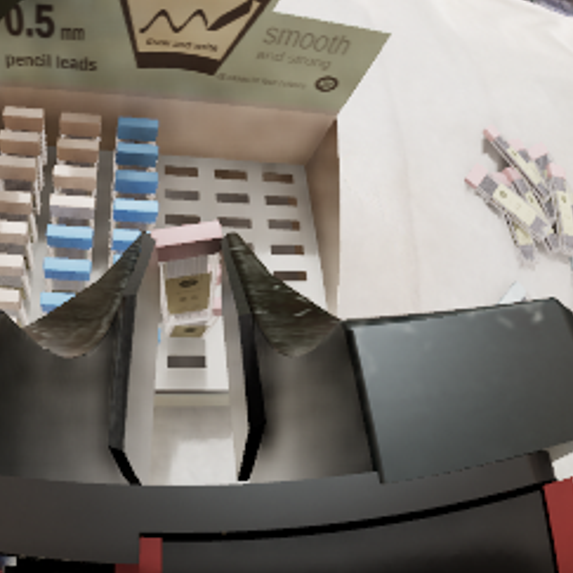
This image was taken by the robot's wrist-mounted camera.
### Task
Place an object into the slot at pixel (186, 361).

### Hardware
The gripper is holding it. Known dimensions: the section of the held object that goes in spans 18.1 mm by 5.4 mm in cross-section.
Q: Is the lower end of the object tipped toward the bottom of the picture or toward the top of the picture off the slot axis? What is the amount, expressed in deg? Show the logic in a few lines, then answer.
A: Lower end at [187, 317]
50 mm back along its center line: [186, 267]
If it were straight, that would be at [216, 267]
The difference has a component of 1.8 px toward the bottom of the picture
At about 3.1 px/mm, that's 1.8 / 3.1 = 0.6 mm
Its top leans asin(0.6 / 50) = 1° that way, so its lower end points toward the top of the picture
=> 1° up
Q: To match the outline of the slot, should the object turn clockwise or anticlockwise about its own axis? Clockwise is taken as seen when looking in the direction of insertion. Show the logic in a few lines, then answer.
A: Across its lower end, its midline runs from [163, 321] to [211, 313]
Matched to the slot, that would run from [163, 317] to [211, 316]
So it's rolled about 8° anticlockwise
=> Clockwise
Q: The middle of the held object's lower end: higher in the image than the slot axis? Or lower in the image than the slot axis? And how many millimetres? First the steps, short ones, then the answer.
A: Lower end at [187, 317], slot at [186, 361]
Gap along the axis ≈ 39.1 mm
Pushed straight in, it lands at [172, 343]
Its miss has a component of 17.5 px toward the top of the picture
Scale that way ≈ 2.17 px/mm
Offset = 17.5 / 2.17 = 8.1 mm
=> 8.1 mm higher
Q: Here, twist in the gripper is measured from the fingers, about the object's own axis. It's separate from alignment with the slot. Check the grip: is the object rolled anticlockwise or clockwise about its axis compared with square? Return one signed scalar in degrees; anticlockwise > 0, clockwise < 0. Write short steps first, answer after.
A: Across its lower end, its midline runs from [163, 321] to [211, 313]
Square in the fingers, that would run from [163, 317] to [211, 317]
So it's rolled about 9° anticlockwise
=> +9
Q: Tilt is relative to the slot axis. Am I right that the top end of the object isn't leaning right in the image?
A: Yes
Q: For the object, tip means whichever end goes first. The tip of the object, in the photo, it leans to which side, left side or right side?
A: right
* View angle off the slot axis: 16°
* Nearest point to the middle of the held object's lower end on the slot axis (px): [204, 338]
